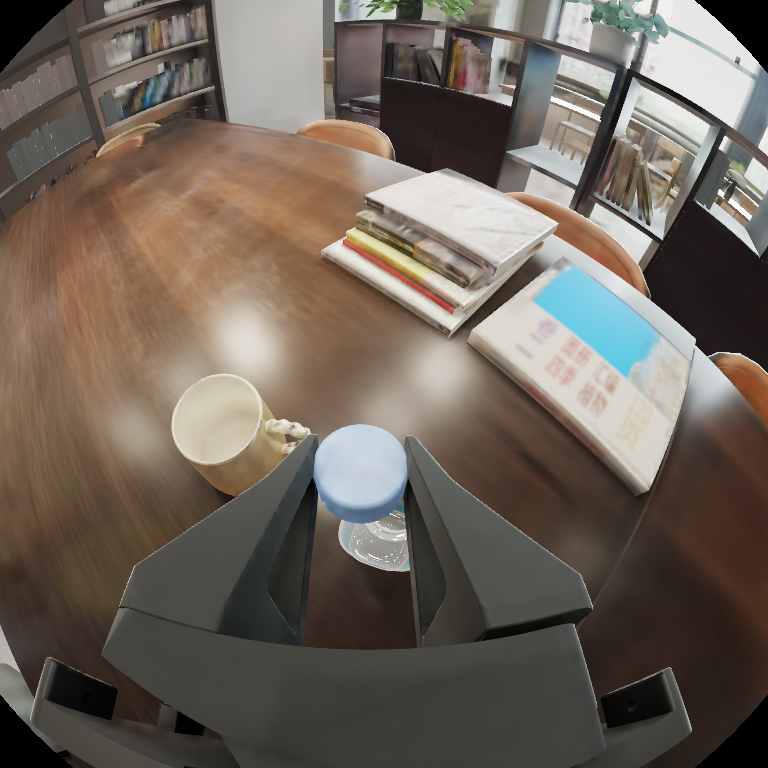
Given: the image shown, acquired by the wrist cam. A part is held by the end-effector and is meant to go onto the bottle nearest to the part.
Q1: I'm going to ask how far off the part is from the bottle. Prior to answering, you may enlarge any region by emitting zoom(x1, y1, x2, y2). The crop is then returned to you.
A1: zoom(250, 410, 450, 610)
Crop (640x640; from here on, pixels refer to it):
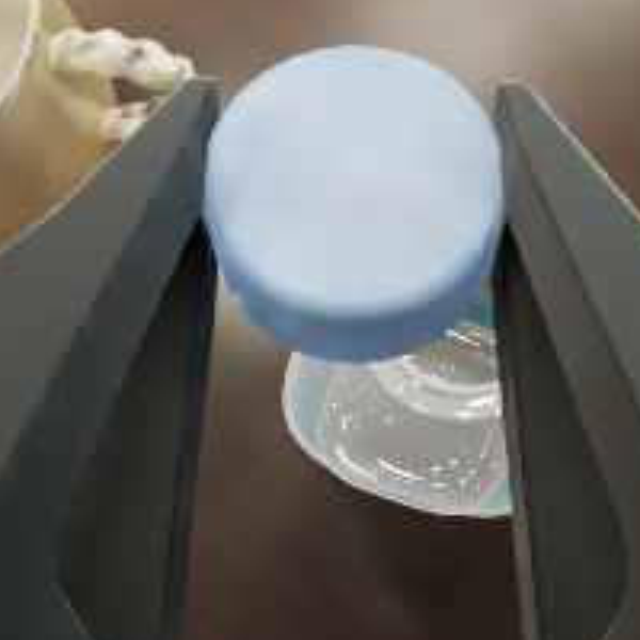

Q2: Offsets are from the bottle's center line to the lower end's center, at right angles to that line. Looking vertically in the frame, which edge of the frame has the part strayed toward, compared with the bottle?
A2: The bottom edge

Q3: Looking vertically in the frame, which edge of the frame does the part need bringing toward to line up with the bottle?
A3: The top edge

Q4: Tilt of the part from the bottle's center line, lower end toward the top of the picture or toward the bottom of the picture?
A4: down

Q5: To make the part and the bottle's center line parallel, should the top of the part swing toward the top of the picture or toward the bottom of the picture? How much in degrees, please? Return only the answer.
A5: down, 7 degrees
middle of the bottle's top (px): [470, 297]
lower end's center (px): [355, 232]
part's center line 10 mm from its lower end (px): [354, 195]
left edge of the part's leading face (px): [217, 227]
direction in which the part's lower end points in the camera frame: [-0.05, 0.63, 0.77]
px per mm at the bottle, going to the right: 7.0
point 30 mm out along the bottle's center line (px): [492, 243]
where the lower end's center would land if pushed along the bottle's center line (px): [359, 301]
